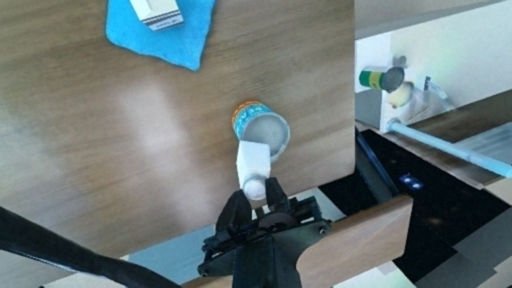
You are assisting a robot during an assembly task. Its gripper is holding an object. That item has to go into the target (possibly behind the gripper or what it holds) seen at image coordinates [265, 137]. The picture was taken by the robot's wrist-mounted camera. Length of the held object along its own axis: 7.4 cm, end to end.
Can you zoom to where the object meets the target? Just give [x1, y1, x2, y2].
[200, 90, 330, 220]
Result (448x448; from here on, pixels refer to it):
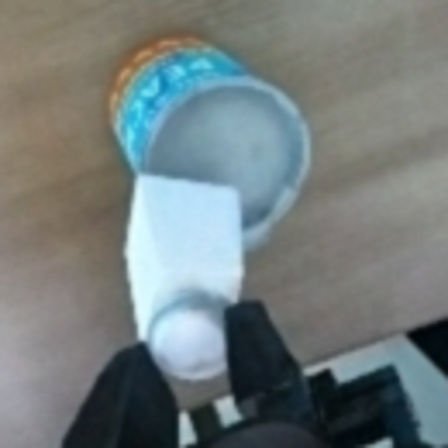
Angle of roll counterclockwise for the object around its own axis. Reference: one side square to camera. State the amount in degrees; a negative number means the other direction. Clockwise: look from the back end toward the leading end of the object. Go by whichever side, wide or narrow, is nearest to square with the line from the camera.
-19
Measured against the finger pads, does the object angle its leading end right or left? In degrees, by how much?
Left, 4 degrees
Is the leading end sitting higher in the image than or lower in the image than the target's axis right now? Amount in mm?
Lower, 17.9 mm
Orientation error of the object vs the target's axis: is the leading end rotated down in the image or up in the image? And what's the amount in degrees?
Up, 2 degrees
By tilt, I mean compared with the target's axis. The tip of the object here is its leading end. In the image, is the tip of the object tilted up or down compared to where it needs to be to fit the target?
up
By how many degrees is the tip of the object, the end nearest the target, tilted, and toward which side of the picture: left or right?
9° to the right
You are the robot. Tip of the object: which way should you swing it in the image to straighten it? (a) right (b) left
b
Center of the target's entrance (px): (227, 164)
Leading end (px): (179, 219)
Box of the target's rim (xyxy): [148, 85, 303, 237]
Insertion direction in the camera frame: [-0.26, -0.39, 0.88]
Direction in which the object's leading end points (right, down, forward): [-0.09, -0.44, 0.90]
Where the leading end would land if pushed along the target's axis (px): (176, 213)
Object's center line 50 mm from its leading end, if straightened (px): (218, 290)
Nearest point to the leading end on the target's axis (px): (231, 169)
